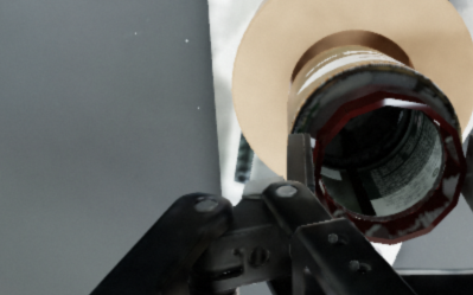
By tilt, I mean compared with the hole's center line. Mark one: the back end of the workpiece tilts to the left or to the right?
right
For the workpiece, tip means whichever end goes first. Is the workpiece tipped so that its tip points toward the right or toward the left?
Its tip points toward the left.
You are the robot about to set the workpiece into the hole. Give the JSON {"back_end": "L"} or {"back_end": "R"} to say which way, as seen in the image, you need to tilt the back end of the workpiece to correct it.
{"back_end": "L"}
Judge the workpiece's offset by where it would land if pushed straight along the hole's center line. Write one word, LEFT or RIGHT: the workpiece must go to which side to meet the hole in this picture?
RIGHT
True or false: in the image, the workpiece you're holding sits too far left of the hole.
True
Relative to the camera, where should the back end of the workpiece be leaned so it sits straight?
Away from the camera
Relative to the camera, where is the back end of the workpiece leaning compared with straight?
Toward the camera
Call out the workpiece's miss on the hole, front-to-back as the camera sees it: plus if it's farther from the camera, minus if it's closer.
+4.2 mm
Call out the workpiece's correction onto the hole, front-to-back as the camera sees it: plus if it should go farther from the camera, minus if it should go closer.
-4.2 mm
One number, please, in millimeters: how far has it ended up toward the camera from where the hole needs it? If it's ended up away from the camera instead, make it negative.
-4.2 mm
